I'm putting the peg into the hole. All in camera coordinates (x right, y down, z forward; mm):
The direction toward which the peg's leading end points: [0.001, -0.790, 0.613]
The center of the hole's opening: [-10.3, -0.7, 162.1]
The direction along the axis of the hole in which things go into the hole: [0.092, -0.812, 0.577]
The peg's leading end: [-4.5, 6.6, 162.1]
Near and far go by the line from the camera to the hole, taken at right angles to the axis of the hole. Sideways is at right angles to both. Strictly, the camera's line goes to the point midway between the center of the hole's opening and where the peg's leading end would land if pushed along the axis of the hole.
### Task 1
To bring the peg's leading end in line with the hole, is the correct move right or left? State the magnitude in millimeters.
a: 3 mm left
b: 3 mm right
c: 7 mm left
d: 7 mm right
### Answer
c
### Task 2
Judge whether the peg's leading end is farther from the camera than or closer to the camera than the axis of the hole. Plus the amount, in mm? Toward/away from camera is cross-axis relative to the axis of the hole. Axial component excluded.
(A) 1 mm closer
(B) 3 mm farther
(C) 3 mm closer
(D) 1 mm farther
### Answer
B
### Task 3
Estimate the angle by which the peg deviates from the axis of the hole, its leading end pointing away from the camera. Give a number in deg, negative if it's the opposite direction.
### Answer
3
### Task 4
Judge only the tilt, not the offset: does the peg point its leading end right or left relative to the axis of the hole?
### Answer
Left
